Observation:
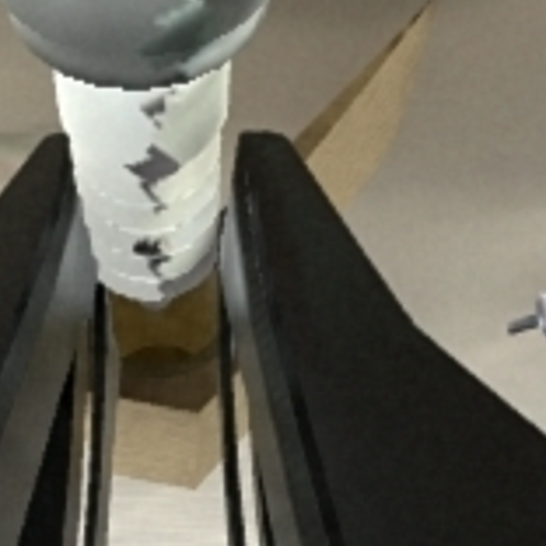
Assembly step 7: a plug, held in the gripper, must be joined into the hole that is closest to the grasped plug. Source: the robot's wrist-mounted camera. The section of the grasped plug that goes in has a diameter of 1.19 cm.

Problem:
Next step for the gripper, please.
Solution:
Tilt the plug's back end 10° to the near side, pivoting on its leading end. Shift the plug 5 mm to the far side. Then push it straight in.
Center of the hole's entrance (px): [156, 301]
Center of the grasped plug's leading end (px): [154, 295]
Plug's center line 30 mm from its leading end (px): [142, 86]
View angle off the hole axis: 19°
